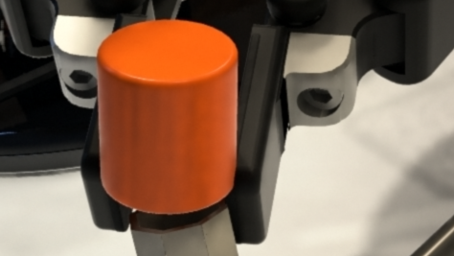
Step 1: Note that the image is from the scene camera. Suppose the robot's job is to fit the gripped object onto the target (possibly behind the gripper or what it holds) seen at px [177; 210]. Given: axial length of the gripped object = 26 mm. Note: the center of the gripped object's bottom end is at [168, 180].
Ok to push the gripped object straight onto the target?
Not yet. Swing the gripped object's rear end 10.7° to the left and 11.3° away from the viewer, pivoting on its bottom. Then slide it straight on.
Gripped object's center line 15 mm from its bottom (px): [167, 107]
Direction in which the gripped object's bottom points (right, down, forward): [0.01, 0.83, 0.55]
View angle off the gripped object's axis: 58.4°
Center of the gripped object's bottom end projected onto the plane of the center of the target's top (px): [175, 210]
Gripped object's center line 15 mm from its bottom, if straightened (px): [150, 102]
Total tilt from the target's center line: 15.5°
